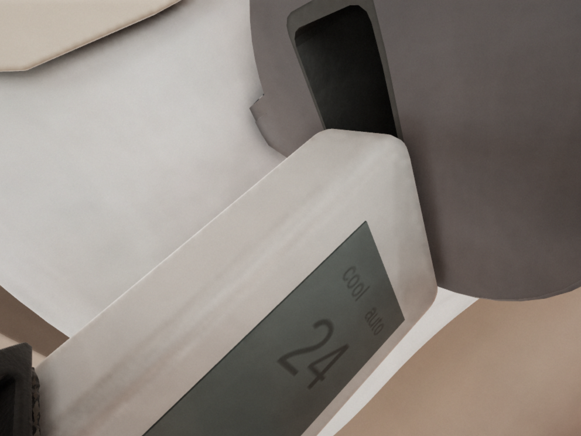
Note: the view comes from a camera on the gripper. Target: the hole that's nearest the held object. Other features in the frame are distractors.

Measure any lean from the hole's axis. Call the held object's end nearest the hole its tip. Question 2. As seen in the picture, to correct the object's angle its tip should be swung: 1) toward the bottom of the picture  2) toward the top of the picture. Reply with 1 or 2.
1
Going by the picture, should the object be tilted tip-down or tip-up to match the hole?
tip-down
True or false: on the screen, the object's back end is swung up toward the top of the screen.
False
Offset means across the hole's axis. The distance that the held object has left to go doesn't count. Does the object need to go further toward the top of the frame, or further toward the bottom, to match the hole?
Further toward the top
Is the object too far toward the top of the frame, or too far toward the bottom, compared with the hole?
Too far toward the bottom
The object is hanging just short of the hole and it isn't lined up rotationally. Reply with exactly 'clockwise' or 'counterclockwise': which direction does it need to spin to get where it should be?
counterclockwise
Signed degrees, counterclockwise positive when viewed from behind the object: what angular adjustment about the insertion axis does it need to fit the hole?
+2
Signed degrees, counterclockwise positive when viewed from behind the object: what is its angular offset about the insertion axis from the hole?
-2
